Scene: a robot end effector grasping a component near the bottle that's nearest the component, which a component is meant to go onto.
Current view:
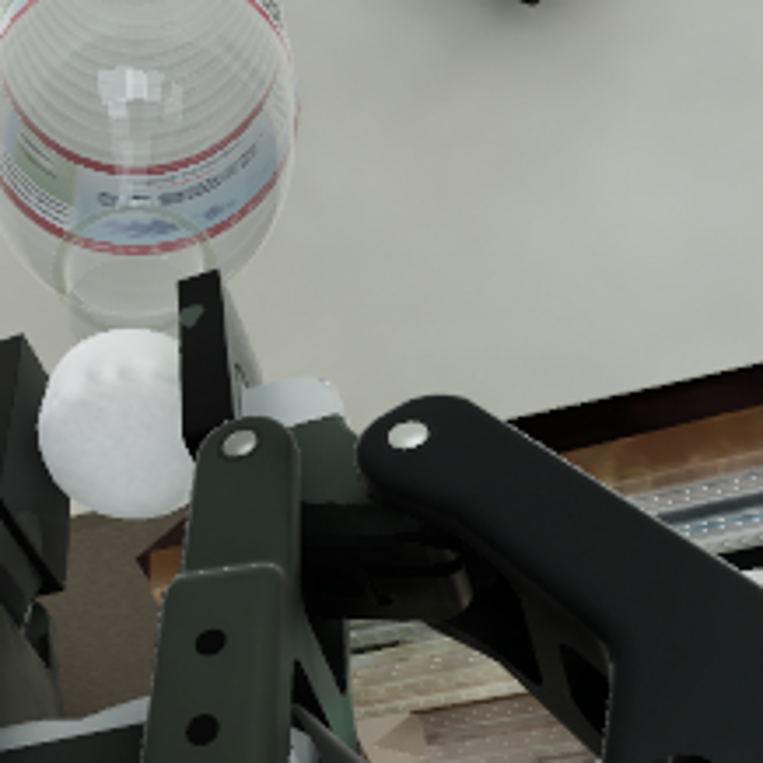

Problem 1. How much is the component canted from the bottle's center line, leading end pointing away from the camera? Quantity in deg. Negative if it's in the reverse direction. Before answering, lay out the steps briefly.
If it were straight, the component would be seen about 46° from end-on
It's seen about 28° from end-on
Its back end leans 46 - 28 = 18° closer to the camera, so its leading end points farther from the camera
So: 18

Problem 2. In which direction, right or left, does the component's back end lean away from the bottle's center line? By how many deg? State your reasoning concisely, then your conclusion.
Leading end at (134, 410)
10 mm back along its center line: (128, 441)
If it were straight, that would be at (134, 457)
The difference has a component of 5.7 px left
At about 6.67 px/mm, that's 5.7 / 6.67 = 0.9 mm
Its back end leans asin(0.9 / 10) = 5° that way, so its leading end points right
So: Left, 5°

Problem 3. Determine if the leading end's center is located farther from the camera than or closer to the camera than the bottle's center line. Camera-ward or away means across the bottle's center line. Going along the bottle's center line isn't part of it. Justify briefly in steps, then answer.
Leading end at (134, 410), bottle at (134, 313)
Gap along the axis ≈ 13.3 mm
Pushed straight on, it lands at (134, 353)
Its miss has a component of 40.2 px farther from the camera
Scale that way ≈ 4.58 px/mm
Offset = 40.2 / 4.58 = 8.8 mm
So: Farther

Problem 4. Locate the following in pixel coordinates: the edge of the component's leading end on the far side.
(132, 486)

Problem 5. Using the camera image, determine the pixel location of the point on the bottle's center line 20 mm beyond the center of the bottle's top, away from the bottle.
(134, 401)

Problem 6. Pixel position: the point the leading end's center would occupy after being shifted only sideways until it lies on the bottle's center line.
(134, 369)
